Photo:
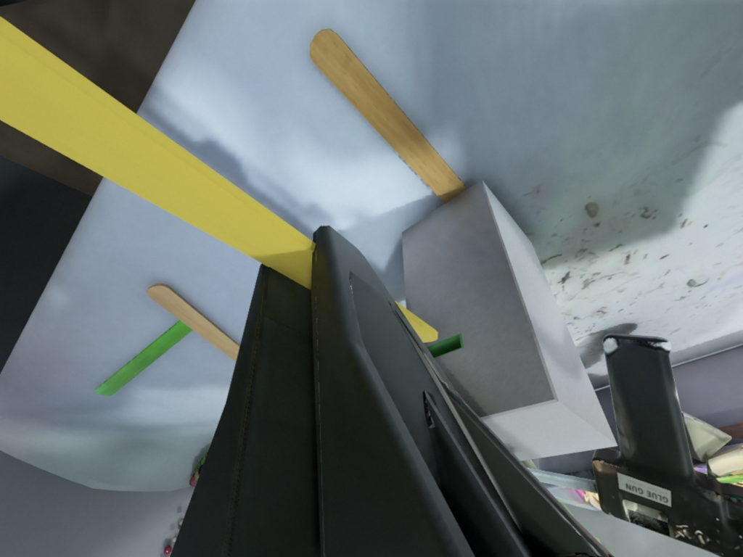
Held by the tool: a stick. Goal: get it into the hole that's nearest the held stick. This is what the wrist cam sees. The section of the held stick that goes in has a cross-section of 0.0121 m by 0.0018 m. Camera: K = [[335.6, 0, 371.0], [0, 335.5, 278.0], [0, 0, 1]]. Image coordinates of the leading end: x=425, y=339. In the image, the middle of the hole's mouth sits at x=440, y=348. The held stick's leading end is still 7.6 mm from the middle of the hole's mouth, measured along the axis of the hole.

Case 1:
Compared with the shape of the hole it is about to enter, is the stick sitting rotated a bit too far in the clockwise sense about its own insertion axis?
Yes
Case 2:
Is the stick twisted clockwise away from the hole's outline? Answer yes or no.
Yes
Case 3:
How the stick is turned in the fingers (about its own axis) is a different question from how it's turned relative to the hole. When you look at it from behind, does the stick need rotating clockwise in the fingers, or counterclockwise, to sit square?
counterclockwise
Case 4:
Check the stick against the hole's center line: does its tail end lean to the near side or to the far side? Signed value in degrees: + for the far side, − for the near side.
-11.9
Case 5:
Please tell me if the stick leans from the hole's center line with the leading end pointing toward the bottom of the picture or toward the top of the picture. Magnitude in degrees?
0.7° up
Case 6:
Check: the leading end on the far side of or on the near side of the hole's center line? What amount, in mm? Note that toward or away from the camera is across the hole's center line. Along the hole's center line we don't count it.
0 mm
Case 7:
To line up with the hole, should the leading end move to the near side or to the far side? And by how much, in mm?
0 mm
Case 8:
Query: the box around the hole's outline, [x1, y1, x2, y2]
[420, 334, 461, 362]
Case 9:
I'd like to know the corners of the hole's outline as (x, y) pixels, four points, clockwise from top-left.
x=420, y=349, x=459, y=334, x=461, y=347, x=422, y=362
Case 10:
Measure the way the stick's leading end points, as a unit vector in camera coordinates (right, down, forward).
[0.58, 0.42, 0.70]
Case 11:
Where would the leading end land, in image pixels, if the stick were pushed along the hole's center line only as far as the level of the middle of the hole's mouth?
x=439, y=348
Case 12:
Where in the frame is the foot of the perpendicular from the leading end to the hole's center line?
x=426, y=339
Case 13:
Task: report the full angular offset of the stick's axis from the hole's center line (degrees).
11.9
